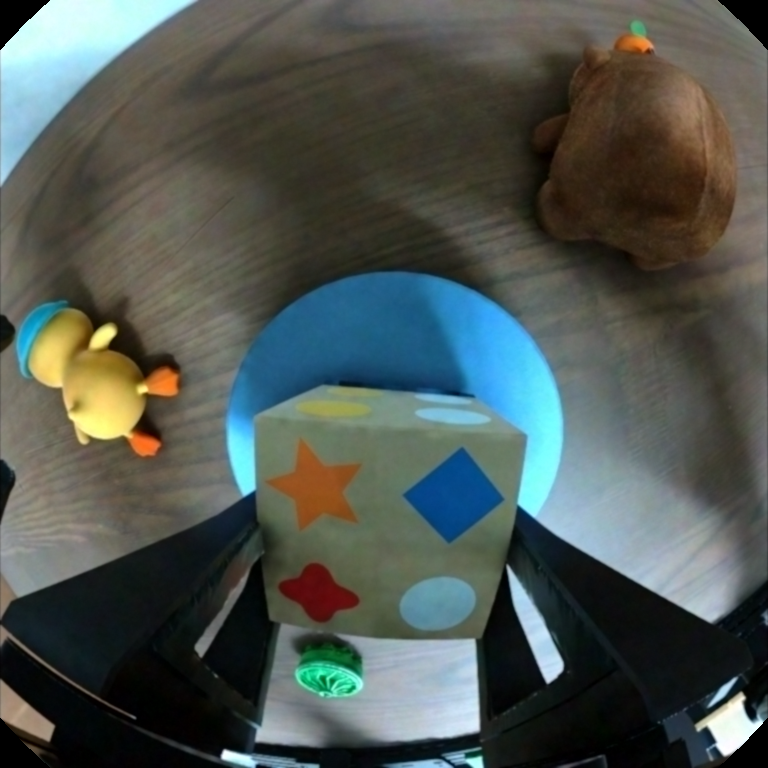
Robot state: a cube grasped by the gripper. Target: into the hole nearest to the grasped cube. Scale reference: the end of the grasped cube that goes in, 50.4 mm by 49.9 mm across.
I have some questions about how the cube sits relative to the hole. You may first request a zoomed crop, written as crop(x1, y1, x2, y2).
crop(200, 320, 610, 730)
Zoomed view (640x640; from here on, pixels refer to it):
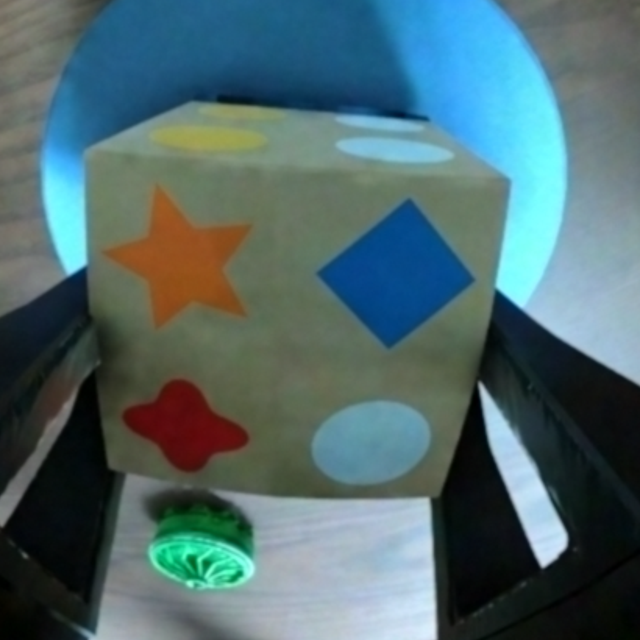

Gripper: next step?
Tilt the cube's tail end 6 degrees away from the camera, pivoting on its leading end. Shift the cube 0.0006 m away from the camera. Then slide it straight in.

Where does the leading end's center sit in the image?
(299, 227)

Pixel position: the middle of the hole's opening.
(300, 216)

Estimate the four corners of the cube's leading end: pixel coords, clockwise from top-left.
(189, 99), (431, 120), (398, 337), (181, 316)

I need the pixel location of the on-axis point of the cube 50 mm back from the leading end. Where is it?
(285, 364)

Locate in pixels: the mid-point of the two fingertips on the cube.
(293, 271)

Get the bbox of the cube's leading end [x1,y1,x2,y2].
[181, 99, 431, 337]

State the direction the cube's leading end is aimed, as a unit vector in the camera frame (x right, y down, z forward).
[0.05, -0.11, 0.99]

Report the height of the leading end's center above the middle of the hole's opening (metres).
0.0071 m

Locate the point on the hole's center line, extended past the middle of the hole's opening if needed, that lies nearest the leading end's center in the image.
(299, 230)

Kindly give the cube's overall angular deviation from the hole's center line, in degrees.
6 degrees

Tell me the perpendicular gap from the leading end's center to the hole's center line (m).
0.0006 m
